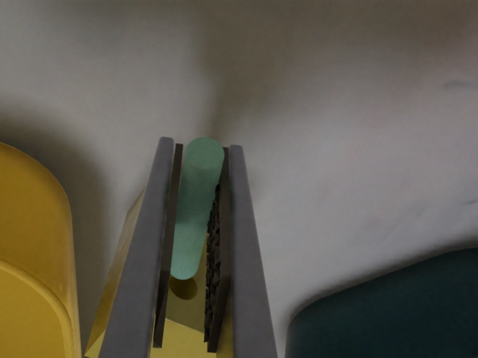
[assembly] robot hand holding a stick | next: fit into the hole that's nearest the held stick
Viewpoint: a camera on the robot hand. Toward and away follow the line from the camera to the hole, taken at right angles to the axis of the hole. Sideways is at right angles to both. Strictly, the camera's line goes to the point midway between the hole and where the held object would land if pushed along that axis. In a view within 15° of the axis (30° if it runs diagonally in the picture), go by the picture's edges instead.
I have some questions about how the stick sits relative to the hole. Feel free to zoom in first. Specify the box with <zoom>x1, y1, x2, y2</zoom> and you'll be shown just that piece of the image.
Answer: <zoom>140, 190, 280, 330</zoom>
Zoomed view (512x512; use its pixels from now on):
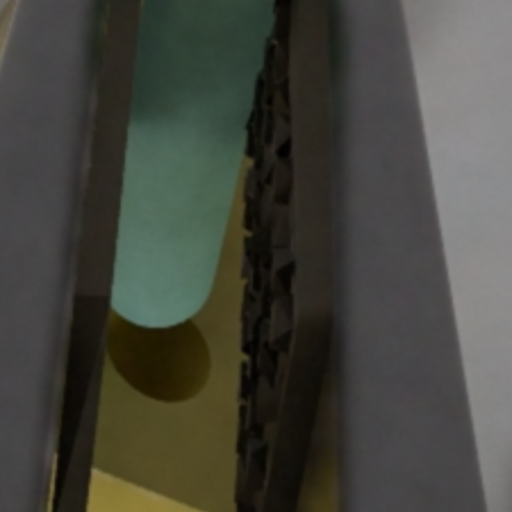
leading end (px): [156, 274]
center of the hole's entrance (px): [158, 349]
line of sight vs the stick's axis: 21.4°
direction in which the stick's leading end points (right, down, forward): [-0.16, 0.49, 0.86]
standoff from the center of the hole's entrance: 5.8 mm
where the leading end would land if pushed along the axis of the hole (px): [128, 307]
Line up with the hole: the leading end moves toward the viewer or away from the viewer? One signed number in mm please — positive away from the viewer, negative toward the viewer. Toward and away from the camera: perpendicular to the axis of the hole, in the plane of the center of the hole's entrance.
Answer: -1.4
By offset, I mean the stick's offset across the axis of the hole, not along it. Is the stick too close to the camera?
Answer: No.
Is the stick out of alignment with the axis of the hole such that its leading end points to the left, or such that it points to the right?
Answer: right
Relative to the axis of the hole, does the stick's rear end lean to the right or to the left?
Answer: left
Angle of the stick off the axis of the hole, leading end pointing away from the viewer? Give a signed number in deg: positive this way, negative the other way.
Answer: 25.6
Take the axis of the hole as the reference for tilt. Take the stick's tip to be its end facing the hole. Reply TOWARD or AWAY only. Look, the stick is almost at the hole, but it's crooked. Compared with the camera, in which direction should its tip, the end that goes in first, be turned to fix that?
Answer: TOWARD
